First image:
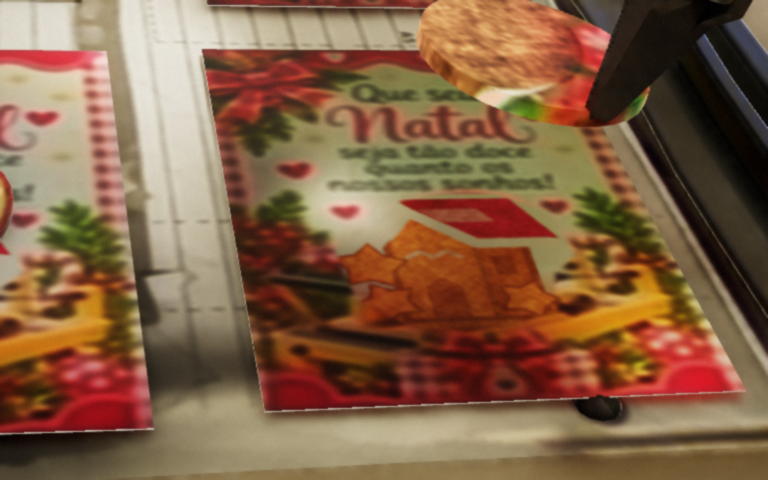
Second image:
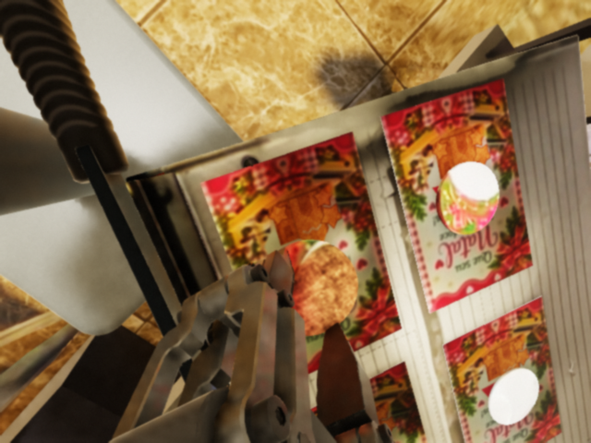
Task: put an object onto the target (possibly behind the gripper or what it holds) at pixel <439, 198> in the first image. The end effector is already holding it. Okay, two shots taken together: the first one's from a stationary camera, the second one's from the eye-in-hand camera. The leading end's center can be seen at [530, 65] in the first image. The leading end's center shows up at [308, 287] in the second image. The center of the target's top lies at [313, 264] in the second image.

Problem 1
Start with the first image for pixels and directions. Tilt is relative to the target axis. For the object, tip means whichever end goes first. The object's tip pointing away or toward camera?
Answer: toward
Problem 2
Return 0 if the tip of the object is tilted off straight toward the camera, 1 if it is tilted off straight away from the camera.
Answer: 0
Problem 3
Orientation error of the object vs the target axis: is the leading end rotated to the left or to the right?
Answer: left
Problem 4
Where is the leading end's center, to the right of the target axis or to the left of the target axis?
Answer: right
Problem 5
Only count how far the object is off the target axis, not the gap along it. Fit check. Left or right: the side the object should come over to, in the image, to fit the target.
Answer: Left
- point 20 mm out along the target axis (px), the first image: [451, 125]
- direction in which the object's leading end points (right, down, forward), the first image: [-0.24, 0.82, 0.52]
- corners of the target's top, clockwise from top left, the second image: [198, 179], [353, 131], [402, 331], [276, 390]
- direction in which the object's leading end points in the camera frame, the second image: [-0.13, -0.20, 0.97]
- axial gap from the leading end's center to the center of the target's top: 38.1 mm
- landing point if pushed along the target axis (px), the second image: [290, 266]
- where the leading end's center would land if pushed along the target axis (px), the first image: [504, 208]
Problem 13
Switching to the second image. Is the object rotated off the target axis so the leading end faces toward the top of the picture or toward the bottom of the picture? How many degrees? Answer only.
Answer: up, 3°
